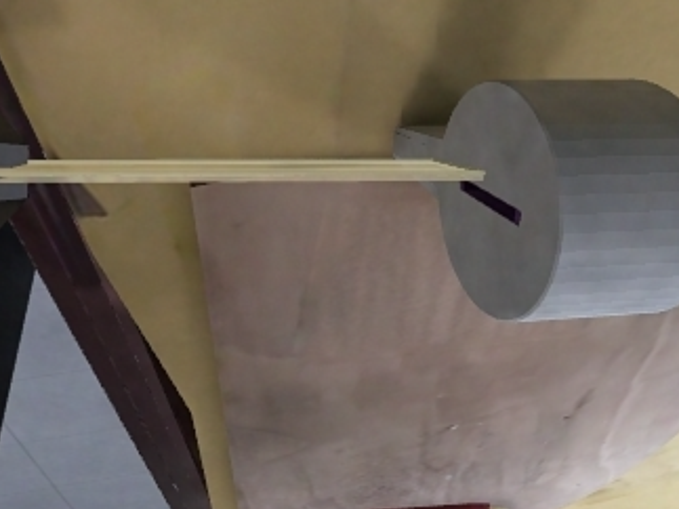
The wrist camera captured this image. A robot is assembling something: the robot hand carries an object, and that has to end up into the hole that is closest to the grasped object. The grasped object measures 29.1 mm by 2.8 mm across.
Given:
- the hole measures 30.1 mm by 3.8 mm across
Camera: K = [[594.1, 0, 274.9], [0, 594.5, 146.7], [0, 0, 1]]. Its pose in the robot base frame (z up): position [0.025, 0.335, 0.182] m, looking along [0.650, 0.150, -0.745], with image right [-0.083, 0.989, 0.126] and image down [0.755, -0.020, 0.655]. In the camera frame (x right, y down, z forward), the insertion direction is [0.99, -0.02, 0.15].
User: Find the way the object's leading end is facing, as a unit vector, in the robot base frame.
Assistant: [0.03, 1.00, 0.00]
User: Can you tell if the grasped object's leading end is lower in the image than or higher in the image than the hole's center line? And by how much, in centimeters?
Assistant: Higher, 0.88 cm
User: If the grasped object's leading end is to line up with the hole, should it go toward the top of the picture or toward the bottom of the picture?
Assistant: Down
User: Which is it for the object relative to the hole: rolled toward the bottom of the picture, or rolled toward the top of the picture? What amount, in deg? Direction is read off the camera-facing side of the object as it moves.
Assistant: Up, 7°
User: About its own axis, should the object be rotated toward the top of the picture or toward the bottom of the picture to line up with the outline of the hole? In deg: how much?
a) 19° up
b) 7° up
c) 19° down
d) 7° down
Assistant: d
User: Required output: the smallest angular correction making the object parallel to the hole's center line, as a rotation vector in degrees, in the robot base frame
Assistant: [0, 0, 2]
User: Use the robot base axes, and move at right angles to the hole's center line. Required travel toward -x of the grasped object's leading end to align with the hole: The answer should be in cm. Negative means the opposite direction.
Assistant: -0.60
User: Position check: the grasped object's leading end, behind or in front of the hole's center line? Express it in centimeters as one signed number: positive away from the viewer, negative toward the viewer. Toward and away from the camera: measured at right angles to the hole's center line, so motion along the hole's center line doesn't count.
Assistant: 0.03
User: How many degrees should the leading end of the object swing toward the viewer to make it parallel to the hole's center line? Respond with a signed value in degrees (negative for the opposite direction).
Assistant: 1
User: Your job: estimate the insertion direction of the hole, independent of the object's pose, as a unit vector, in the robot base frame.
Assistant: [0.00, 1.00, 0.00]
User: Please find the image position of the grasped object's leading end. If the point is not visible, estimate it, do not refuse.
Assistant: (461, 168)
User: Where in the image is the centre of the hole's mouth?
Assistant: (487, 198)
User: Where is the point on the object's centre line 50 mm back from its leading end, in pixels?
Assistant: (290, 169)
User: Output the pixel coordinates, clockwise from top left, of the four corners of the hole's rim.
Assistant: (463, 178), (515, 209), (514, 222), (462, 190)
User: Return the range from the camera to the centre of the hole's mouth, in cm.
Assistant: 18.2 cm
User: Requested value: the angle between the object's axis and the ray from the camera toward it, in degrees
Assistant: 63°
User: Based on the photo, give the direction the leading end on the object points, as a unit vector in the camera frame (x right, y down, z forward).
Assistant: [0.99, 0.00, 0.17]
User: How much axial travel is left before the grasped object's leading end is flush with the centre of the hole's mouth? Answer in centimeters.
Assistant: 0.72 cm
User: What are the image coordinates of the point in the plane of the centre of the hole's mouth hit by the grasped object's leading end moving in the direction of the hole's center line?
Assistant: (484, 168)
